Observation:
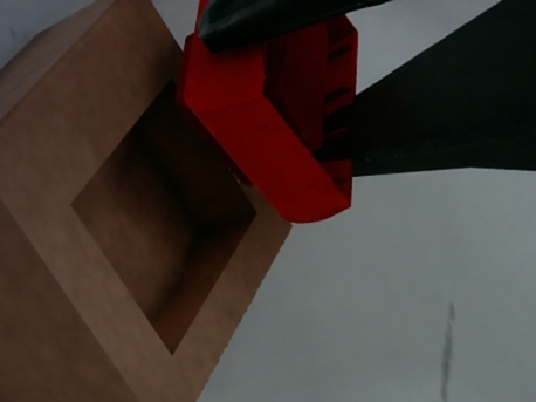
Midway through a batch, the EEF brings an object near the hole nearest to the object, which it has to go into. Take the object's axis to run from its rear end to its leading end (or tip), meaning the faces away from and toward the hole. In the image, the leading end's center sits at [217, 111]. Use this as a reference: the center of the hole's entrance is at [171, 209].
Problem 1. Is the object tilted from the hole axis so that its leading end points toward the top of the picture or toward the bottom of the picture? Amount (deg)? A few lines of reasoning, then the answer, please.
Leading end at [217, 111]
20 mm back along its center line: [297, 68]
If it were straight, that would be at [296, 71]
The difference has a component of 2.6 px toward the top of the picture
At about 4.96 px/mm, that's 2.6 / 4.96 = 0.5 mm
Its rear end leans asin(0.5 / 20) = 1° that way, so its leading end points toward the bottom of the picture
So: 1° down

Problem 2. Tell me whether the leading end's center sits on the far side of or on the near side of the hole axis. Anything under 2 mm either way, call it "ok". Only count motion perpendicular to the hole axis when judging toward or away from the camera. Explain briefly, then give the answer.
Leading end at [217, 111], hole at [171, 209]
Gap along the axis ≈ 7.1 mm
Pushed straight in, it lands at [189, 126]
Its miss has a component of 53.5 px to the far side
Scale that way ≈ 2.22 px/mm
Offset = 53.5 / 2.22 = 24.1 mm
So: Far side

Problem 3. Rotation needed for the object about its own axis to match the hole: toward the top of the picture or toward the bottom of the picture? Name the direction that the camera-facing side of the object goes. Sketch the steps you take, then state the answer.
Across its leading end, its midline runs from [179, 66] to [254, 156]
Matched to the hole, that would run from [182, 58] to [251, 164]
So it's rolled about 16° toward the bottom of the picture
So: Up

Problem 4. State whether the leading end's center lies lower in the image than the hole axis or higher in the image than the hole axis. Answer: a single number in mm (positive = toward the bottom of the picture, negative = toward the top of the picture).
-13.4

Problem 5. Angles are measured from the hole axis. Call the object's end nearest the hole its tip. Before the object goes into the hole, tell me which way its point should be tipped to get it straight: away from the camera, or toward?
Away

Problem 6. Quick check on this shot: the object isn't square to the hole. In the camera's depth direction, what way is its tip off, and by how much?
Toward the camera, 2°

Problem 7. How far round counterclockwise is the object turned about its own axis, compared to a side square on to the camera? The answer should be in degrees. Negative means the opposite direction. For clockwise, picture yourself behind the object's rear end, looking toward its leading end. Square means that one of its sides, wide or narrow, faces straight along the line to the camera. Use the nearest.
27

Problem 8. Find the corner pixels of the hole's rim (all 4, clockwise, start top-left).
[171, 77], [257, 213], [172, 356], [70, 204]

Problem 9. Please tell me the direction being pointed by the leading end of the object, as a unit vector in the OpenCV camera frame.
[-0.83, 0.41, 0.37]

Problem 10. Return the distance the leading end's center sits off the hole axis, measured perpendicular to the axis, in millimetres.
27.5
